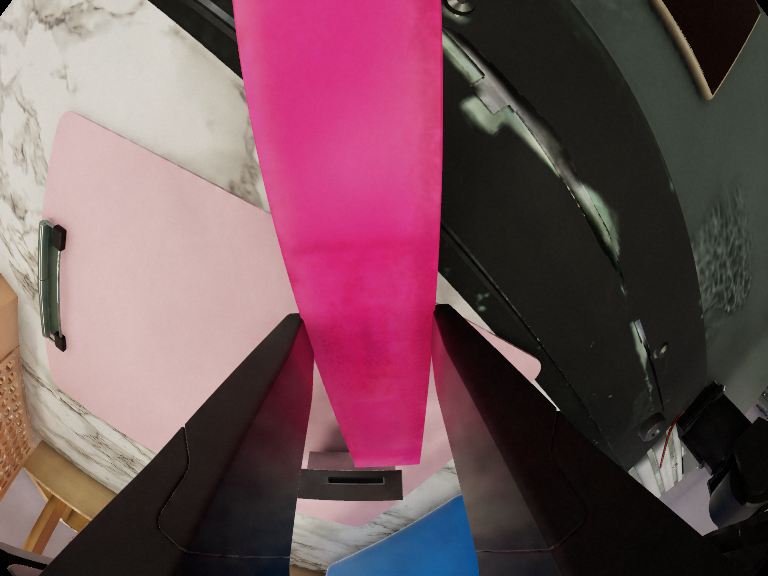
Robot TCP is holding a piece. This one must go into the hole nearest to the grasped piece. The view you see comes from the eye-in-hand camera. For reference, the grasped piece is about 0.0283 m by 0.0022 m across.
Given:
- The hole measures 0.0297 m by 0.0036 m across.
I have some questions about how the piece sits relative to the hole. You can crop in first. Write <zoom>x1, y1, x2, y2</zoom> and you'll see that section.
<zoom>220, 266, 530, 576</zoom>
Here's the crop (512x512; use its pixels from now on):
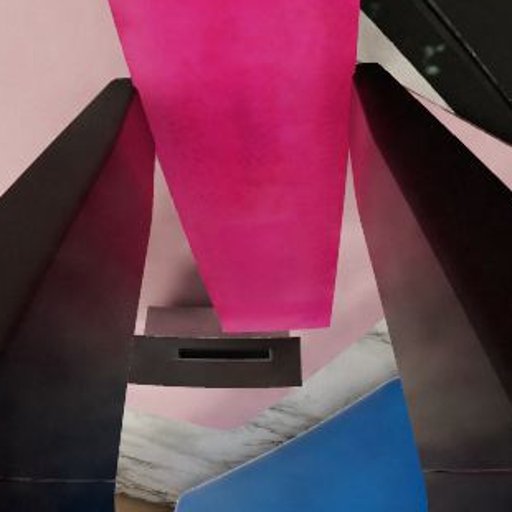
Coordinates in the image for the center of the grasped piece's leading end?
(276, 327)
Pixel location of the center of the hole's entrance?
(219, 355)
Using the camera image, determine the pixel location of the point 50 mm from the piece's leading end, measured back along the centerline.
(265, 244)
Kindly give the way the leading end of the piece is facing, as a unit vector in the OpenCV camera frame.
[0.05, 0.77, 0.64]
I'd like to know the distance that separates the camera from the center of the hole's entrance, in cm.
16.2 cm
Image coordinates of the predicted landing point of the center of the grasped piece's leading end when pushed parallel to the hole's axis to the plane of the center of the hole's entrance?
(275, 329)
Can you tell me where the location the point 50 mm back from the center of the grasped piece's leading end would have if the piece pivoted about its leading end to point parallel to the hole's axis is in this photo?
(289, 319)
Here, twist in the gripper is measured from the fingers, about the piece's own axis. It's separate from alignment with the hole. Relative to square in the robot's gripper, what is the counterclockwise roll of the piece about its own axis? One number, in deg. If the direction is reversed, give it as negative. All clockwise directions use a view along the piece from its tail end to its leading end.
-0.2
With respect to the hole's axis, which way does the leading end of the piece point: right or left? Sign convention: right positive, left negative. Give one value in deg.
+5.0
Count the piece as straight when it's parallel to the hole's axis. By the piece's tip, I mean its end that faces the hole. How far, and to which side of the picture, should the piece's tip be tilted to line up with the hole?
5.0° to the left
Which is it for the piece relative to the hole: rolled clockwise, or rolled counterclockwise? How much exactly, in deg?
Counterclockwise, 0.7°
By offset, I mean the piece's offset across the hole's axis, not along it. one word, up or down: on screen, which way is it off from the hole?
up
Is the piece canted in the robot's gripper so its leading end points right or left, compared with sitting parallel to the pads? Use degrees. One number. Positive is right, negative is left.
0.0
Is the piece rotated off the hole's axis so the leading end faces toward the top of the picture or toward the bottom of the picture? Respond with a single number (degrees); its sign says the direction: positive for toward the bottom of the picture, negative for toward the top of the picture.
+16.9
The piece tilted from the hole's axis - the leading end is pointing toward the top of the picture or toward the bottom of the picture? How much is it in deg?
Down, 16.9°
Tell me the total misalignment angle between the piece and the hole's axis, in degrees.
17.7°
